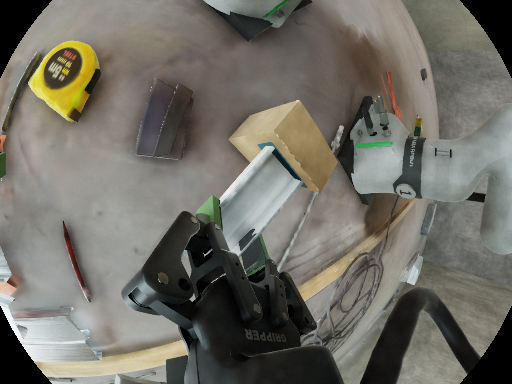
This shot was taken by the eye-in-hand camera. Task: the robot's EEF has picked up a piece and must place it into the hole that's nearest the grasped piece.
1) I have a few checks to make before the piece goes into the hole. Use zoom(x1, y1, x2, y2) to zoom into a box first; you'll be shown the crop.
zoom(170, 60, 410, 300)
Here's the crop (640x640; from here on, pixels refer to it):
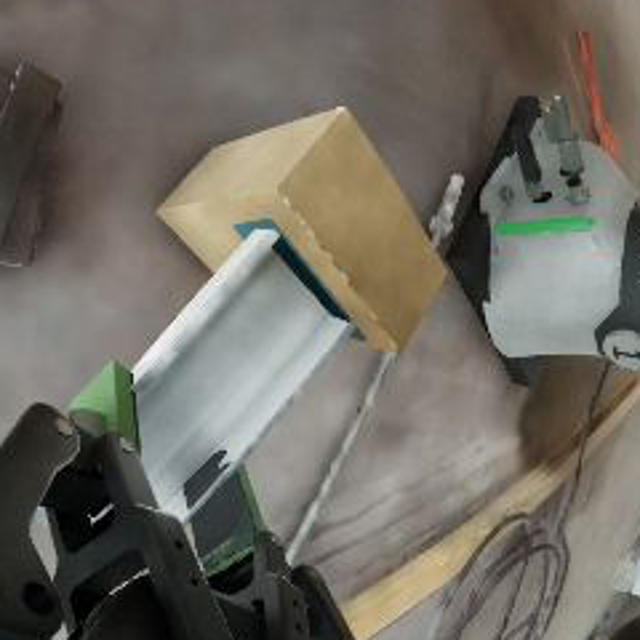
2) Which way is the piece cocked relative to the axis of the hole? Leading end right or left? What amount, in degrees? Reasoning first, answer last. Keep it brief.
Leading end at (306, 278)
50 mm back along its center line: (211, 388)
If it were straight, that would be at (222, 395)
The difference has a component of 13.0 px left
At about 3.06 px/mm, that's 13.0 / 3.06 = 4.2 mm
Its tail end leans asin(4.2 / 50) = 5° that way, so its leading end points right
Final answer: 5° right
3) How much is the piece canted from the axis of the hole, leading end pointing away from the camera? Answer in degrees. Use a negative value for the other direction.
-9
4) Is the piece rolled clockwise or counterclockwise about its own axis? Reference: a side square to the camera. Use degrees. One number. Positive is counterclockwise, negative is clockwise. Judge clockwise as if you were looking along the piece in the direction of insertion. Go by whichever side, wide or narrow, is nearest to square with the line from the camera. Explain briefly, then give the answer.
Across its leading end, its midline runs from (262, 228) to (345, 322)
Square to the camera, that would run from (253, 232) to (359, 324)
So it's rolled about 28° clockwise
Final answer: -28
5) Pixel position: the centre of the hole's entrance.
(301, 283)
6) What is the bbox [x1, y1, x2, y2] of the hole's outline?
[243, 232, 356, 330]
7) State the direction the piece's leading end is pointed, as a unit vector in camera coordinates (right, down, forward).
[0.65, -0.76, 0.07]
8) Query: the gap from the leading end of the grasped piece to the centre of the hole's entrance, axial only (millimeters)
4.5
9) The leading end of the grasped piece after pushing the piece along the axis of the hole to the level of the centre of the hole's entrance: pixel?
(313, 268)
